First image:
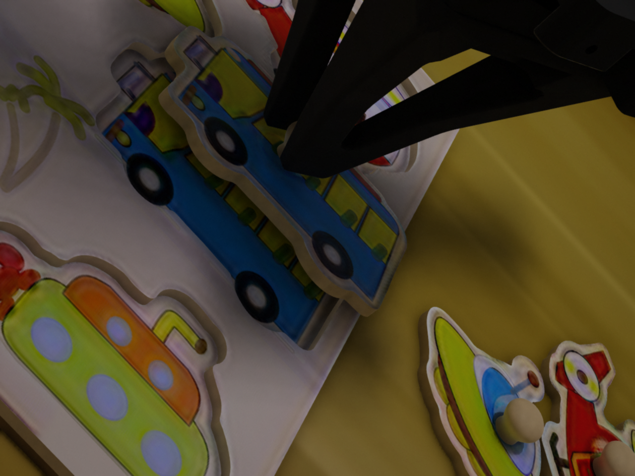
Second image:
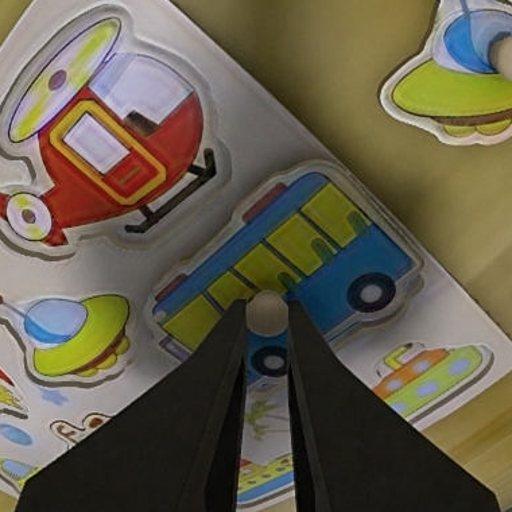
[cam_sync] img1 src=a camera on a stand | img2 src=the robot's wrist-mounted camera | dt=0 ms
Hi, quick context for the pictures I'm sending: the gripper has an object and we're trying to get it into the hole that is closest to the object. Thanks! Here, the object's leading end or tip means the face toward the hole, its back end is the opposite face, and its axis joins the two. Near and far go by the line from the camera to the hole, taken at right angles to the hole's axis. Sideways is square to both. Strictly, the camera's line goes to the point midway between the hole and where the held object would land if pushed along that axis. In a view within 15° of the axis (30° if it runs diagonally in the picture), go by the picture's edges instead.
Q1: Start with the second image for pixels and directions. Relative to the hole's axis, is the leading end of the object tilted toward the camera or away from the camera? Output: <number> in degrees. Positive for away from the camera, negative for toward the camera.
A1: 5
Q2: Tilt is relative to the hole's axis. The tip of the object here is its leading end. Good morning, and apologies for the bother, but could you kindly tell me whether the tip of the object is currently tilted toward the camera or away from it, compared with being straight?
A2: Away
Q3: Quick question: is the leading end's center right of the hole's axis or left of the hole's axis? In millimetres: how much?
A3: 4.5 mm left
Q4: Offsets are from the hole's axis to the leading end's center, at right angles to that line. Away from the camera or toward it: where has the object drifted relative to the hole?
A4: Toward it
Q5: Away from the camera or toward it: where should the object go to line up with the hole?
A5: Away from it
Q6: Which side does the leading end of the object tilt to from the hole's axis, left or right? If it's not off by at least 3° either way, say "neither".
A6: right
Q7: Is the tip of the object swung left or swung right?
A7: It's swung right.
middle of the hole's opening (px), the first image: (227, 185)
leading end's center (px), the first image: (276, 166)
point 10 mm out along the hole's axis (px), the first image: (254, 164)
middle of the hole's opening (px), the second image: (289, 325)
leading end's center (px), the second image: (270, 298)
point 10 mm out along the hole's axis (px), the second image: (293, 348)
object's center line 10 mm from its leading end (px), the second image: (269, 320)
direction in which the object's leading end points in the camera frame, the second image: [-0.01, -0.33, 0.94]
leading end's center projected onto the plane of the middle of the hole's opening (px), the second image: (269, 289)
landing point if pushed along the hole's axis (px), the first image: (265, 175)
